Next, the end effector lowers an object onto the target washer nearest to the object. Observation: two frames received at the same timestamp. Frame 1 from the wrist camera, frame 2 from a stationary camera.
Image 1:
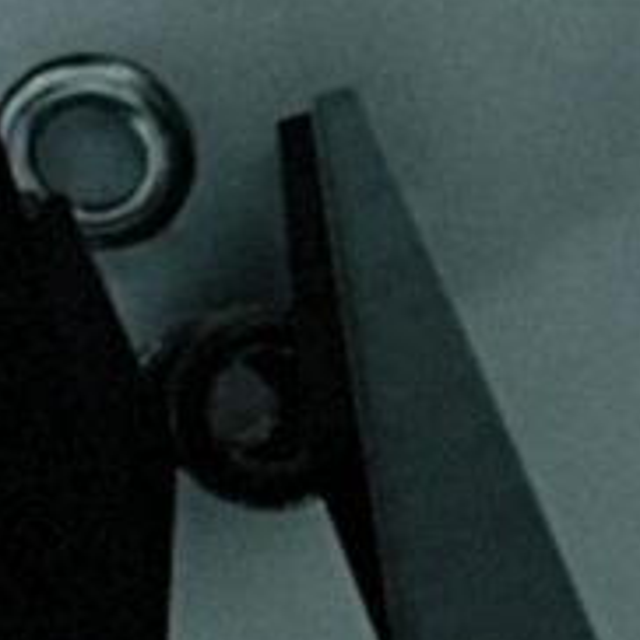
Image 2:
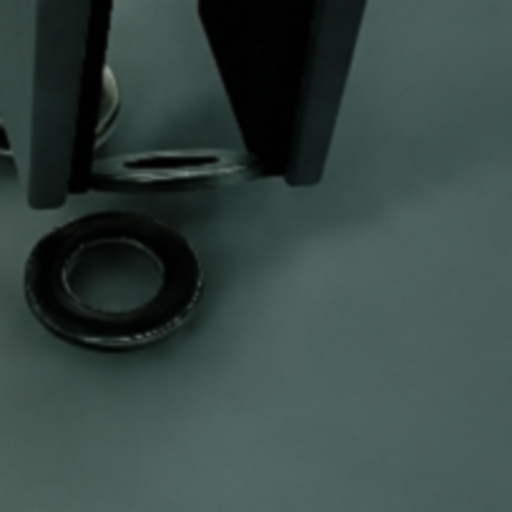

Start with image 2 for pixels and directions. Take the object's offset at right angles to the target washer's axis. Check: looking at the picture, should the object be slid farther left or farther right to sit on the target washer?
Farther left
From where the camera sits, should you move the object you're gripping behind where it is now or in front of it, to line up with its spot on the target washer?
In front
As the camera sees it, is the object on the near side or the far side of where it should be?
the far side
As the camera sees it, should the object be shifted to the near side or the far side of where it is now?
the near side
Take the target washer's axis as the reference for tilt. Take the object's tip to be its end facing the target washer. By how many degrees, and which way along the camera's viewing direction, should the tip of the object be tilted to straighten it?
38° away from the camera
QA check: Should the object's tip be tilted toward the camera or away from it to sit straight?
The tip should be tilted 38° away from the camera.
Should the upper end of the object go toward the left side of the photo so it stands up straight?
No
